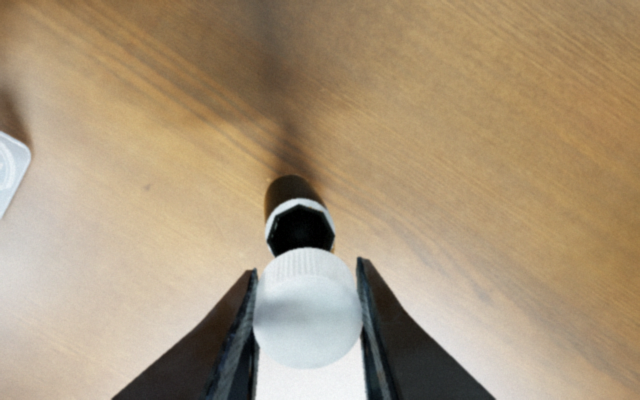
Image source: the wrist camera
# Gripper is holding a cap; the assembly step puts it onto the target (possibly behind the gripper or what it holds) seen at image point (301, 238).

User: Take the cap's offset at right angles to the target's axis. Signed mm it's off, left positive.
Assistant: -1.3 mm
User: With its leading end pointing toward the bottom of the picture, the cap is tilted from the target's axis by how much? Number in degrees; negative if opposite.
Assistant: -15
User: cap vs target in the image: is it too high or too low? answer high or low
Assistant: low
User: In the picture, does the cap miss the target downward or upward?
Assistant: It misses downward in the picture.
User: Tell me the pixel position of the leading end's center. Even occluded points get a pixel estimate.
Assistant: [306, 292]
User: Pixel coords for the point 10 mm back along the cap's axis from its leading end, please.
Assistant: [307, 311]
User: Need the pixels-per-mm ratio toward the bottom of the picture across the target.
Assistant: 2.7
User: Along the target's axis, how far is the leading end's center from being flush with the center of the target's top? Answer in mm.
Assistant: Hard to tell from nearly end-on: roughly 15 to 28 mm. A look from the side would settle it.
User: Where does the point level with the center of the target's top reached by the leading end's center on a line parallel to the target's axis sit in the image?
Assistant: [304, 277]
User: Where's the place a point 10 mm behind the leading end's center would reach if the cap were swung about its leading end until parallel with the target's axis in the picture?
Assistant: [307, 303]
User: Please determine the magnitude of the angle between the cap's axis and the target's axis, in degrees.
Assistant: 15
